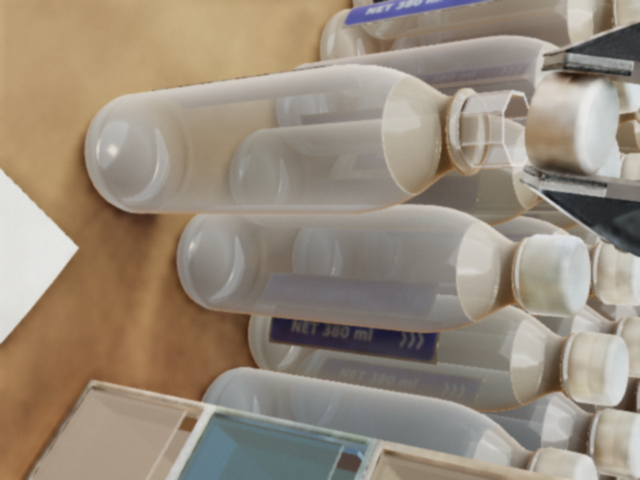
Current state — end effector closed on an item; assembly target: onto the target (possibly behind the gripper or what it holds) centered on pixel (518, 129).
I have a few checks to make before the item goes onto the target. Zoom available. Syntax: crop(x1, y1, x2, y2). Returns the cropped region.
crop(480, 10, 640, 170)
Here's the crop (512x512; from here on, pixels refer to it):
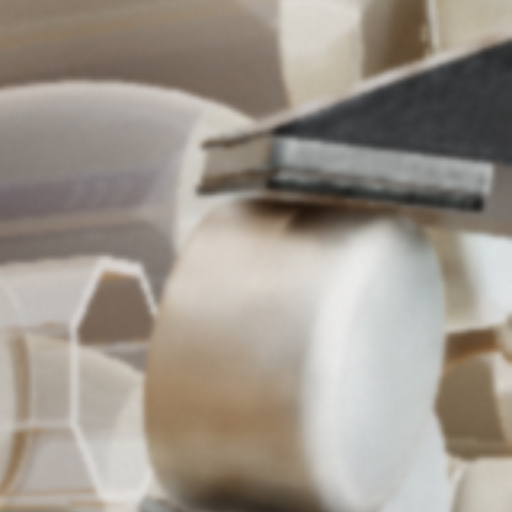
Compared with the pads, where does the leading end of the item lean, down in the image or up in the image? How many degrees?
0°
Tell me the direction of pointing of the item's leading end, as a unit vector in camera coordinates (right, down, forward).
[-0.75, -0.22, 0.62]
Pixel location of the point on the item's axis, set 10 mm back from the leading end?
(310, 367)
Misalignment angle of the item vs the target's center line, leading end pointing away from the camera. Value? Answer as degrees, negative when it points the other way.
4
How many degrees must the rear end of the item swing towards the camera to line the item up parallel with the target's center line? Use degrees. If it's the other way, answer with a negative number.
-4
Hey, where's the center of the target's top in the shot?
(121, 381)
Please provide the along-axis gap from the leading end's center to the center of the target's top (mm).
9
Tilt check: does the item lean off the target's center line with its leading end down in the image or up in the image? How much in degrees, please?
11° up
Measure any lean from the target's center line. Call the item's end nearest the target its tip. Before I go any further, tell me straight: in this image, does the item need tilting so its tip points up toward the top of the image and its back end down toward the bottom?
No
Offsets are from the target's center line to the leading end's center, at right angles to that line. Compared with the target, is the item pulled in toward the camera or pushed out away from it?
Pushed out
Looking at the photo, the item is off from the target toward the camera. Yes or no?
No
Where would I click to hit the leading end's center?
(216, 355)
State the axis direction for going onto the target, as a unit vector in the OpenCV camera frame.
[-0.80, -0.02, 0.60]
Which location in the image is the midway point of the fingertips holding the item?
(204, 352)
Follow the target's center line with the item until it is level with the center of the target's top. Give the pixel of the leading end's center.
(133, 361)
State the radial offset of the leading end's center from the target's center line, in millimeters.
4
